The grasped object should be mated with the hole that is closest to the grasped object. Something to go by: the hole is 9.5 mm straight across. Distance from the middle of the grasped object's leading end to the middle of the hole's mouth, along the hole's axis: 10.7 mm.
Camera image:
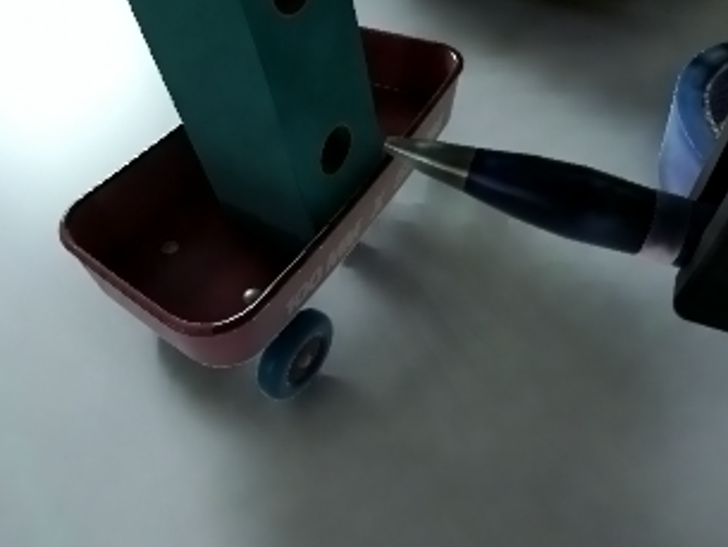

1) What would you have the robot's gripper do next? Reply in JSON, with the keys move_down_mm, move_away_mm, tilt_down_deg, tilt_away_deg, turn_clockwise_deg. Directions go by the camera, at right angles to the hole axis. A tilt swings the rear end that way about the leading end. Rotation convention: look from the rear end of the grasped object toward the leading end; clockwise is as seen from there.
{"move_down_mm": 3.9, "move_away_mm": 3.7, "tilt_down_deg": 0, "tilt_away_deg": -11, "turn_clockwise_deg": 0}
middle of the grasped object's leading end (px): (386, 143)
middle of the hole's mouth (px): (336, 150)
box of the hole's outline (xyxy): [320, 124, 350, 175]
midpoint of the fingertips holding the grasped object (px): (723, 284)
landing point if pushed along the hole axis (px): (333, 126)
